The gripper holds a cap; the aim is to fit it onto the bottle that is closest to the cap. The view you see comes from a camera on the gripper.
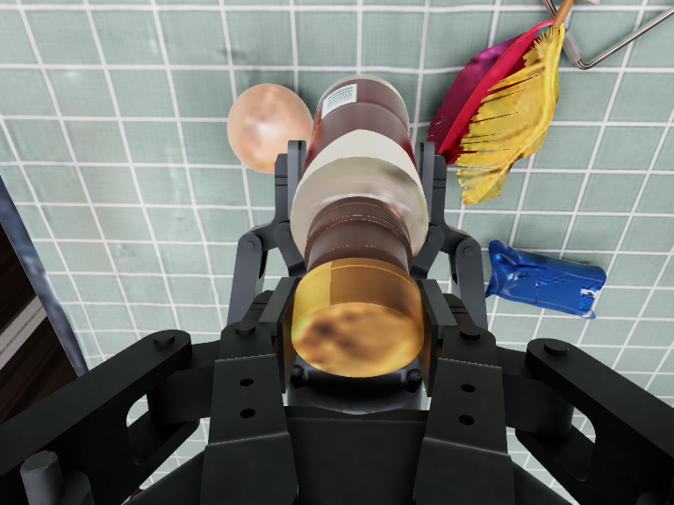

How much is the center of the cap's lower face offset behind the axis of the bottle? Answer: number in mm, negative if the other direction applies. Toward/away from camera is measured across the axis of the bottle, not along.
0.4
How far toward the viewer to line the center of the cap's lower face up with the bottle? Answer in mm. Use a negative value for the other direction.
0.4
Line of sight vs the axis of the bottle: 39.0 degrees
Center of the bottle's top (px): [357, 288]
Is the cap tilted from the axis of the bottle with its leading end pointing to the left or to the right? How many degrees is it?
Right, 0.1 degrees
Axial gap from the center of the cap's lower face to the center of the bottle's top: 6.1 mm
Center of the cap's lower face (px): [357, 301]
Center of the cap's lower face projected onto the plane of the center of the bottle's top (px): [357, 289]
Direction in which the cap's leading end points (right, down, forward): [0.04, -0.70, 0.71]
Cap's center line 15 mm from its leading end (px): [357, 340]
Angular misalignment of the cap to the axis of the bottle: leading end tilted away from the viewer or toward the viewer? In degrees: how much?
Toward, 9.8 degrees
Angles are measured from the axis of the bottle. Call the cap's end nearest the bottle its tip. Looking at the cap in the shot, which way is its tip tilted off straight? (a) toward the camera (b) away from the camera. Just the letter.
a
